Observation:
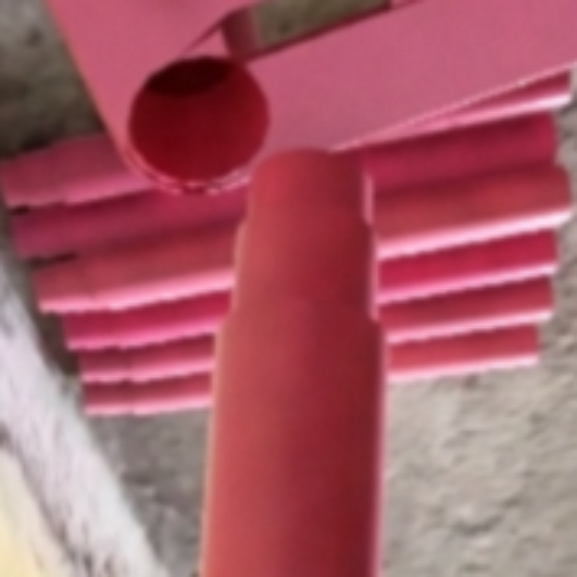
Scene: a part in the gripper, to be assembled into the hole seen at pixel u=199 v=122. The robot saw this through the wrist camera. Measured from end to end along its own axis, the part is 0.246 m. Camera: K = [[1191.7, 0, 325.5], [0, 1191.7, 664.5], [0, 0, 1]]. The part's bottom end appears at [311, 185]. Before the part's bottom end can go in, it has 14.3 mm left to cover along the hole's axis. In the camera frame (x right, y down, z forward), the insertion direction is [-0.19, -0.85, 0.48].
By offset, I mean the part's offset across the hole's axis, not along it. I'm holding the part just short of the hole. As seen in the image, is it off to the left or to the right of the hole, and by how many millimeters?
To the right, 14 mm
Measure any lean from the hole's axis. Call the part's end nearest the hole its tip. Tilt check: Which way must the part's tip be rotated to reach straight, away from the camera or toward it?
The tip must be rotated 16° away from the camera.
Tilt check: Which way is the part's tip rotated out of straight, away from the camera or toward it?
The tip is rotated 16° toward the camera.
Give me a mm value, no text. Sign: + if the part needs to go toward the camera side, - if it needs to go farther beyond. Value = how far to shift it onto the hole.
5
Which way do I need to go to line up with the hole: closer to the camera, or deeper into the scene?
Closer to the camera.
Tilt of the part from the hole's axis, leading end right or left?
right
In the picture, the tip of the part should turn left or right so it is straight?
left
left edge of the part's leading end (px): [250, 186]
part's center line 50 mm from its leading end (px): [293, 509]
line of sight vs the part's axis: 57 degrees
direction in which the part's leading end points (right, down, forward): [0.05, -0.98, 0.20]
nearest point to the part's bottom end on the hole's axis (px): [213, 185]
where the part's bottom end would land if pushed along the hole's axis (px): [293, 124]
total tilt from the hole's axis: 23 degrees
